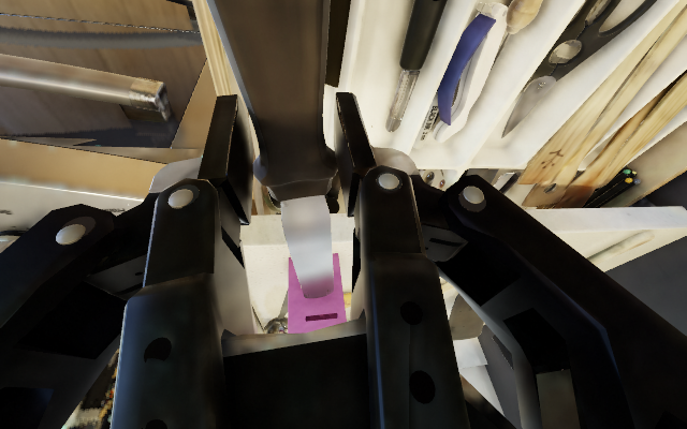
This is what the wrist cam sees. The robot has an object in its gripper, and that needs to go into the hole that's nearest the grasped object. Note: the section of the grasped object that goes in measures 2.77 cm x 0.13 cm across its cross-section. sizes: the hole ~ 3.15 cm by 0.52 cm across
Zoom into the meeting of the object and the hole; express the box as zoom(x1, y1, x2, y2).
zoom(280, 250, 390, 360)
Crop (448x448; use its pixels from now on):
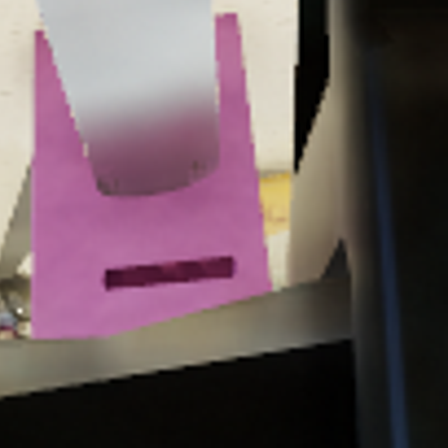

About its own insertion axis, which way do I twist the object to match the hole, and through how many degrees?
Clockwise, through 6 degrees.

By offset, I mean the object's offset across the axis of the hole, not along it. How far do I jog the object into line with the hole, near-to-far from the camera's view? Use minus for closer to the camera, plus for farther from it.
-13.0 mm

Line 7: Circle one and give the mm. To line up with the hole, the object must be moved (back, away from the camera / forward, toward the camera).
Forward, toward the camera, 13.0 mm

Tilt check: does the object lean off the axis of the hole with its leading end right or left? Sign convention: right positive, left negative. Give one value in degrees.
1

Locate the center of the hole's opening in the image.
(170, 272)

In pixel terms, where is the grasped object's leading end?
(160, 191)

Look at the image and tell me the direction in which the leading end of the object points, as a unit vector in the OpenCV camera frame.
[-0.03, 0.59, 0.81]

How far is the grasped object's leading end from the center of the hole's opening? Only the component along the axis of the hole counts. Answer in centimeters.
Can't tell exactly when looking along the axis: probably 0.30 to 3.10 cm. A side view would help.

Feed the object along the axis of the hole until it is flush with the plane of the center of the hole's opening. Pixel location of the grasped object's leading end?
(162, 218)

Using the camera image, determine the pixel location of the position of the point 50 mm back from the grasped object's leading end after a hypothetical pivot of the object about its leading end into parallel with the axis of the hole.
(154, 105)
